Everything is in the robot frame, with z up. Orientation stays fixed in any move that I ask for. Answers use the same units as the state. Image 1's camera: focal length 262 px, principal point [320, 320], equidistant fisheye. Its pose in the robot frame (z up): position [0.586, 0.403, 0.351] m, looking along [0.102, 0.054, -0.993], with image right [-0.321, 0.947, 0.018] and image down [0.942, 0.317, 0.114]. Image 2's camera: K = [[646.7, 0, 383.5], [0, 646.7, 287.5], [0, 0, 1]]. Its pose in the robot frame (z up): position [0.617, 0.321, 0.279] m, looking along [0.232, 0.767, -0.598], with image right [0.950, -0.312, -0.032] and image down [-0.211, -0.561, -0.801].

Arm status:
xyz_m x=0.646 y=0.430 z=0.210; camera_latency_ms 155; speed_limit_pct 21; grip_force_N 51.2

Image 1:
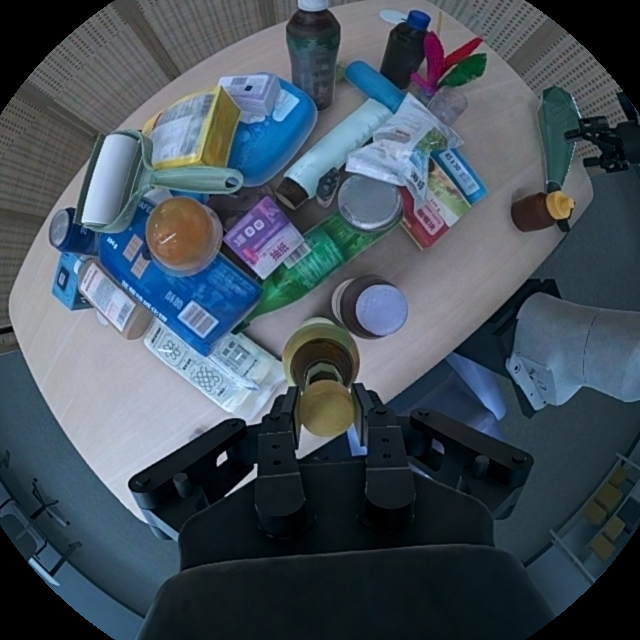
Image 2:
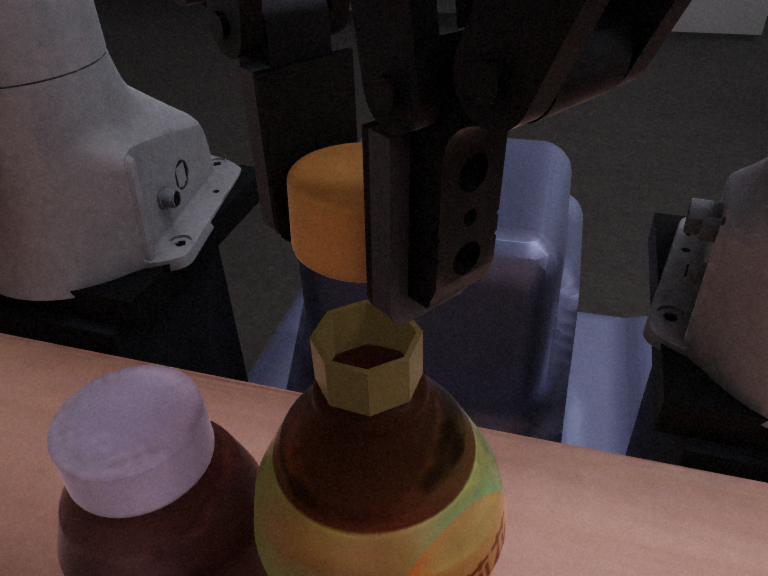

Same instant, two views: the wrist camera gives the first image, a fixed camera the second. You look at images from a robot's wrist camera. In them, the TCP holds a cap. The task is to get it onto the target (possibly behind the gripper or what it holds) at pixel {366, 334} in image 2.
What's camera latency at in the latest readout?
155 ms
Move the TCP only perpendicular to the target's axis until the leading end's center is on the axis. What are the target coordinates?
x=0.644 y=0.429 z=0.210
